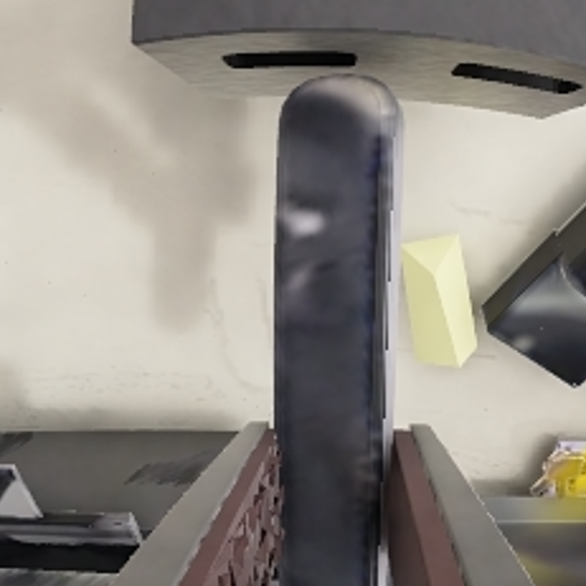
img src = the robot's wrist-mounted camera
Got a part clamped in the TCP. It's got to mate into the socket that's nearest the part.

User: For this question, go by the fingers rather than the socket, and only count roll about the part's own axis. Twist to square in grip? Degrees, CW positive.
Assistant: +15°
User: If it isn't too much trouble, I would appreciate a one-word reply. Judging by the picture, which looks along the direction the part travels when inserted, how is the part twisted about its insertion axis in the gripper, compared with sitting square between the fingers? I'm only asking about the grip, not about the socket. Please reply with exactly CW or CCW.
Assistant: CCW
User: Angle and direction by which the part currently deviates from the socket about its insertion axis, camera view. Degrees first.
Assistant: 17° counterclockwise
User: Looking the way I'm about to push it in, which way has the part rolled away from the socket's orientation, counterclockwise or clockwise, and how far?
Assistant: Counterclockwise, 17°.
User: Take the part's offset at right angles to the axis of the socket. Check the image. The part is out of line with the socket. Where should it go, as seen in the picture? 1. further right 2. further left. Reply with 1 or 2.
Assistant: 2
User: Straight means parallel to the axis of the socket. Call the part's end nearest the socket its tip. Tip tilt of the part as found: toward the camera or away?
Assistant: As found, the tip is tilted 10° away from the camera.
